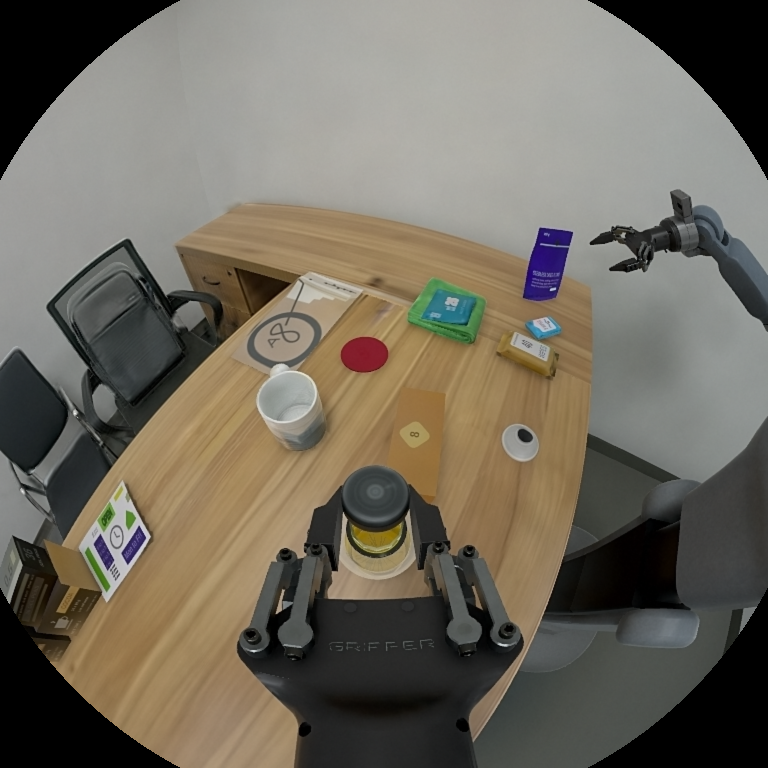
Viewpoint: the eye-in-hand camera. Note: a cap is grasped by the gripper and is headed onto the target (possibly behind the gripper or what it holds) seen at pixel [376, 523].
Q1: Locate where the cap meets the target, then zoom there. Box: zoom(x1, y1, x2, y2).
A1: zoom(290, 440, 420, 570)
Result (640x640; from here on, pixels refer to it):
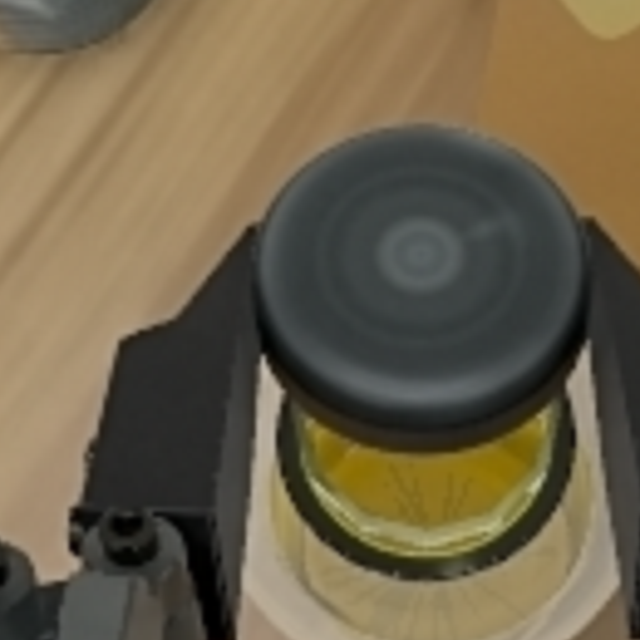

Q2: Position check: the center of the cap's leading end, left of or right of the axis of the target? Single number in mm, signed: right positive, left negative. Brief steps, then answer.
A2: Bottom at (422,304), target at (426,411)
Gap along the axis ≈ 19.1 mm
Pushed straight on, it lands at (423,338)
Its miss has a component of 3.3 px left
Scale that way ≈ 7.55 px/mm
Offset = 3.3 / 7.55 = 0.4 mm
So: -0.4

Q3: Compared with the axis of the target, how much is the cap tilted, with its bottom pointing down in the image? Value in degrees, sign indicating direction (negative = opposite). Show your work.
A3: Bottom at (422,304)
10 mm back along its center line: (420,267)
If it were straight, that would be at (420,283)
The difference has a component of 16.0 px up in the image
At about 8.11 px/mm, that's 16.0 / 8.11 = 2.0 mm
Its tail end leans asin(2.0 / 10) = 12° that way, so its bottom points down in the image
So: 12

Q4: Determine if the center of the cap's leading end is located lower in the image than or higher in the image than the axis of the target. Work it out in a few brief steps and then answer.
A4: Bottom at (422,304), target at (426,411)
Gap along the axis ≈ 19.1 mm
Pushed straight on, it lands at (423,338)
Its miss has a component of 72.8 px up in the image
Scale that way ≈ 7.15 px/mm
Offset = 72.8 / 7.15 = 10.2 mm
So: higher

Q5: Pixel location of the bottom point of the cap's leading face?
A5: (419,458)

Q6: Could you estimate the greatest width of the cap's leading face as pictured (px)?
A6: 334

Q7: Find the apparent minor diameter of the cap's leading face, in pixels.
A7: 292

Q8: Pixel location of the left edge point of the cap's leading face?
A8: (255,300)

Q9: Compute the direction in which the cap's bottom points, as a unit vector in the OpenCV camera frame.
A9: [-0.01, 0.75, 0.66]

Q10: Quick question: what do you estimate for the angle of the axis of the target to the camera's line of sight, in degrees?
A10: 10
